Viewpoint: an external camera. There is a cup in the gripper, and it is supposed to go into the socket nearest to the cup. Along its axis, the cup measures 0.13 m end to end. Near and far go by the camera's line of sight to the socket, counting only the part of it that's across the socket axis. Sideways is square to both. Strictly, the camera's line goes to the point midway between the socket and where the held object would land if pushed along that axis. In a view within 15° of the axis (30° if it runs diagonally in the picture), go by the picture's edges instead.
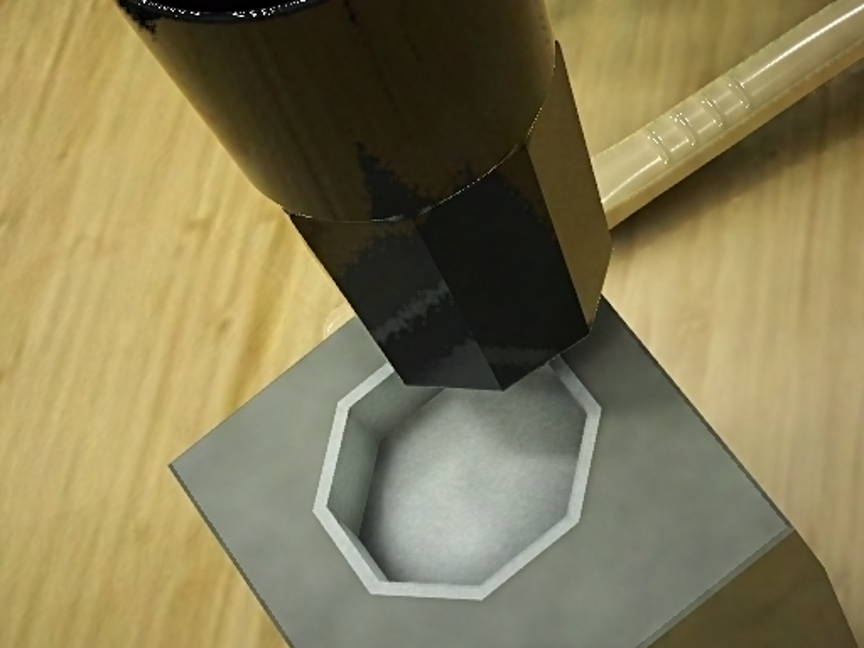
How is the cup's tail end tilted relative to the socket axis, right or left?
Right
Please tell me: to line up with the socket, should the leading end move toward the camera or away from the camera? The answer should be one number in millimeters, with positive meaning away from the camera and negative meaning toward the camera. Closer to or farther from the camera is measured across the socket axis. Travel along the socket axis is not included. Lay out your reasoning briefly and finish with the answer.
Leading end at [486, 289], socket at [455, 460]
Gap along the axis ≈ 9.2 mm
Pushed straight in, it lands at [503, 310]
Its miss has a component of 82.6 px away from the camera
Scale that way ≈ 4.05 px/mm
Offset = 82.6 / 4.05 = 20.4 mm
Answer: -20.4
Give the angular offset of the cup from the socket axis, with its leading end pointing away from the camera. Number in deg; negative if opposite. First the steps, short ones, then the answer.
Leading end at [486, 289]
50 mm back along its center line: [414, 136]
If it were straight, that would be at [388, 168]
The difference has a component of 9.0 px away from the camera
At about 4.09 px/mm, that's 9.0 / 4.09 = 2.2 mm
Its tail end leans asin(2.2 / 50) = 3° that way, so its leading end points toward the camera
Answer: -3
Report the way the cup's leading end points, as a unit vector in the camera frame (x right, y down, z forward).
[0.29, 0.57, 0.77]
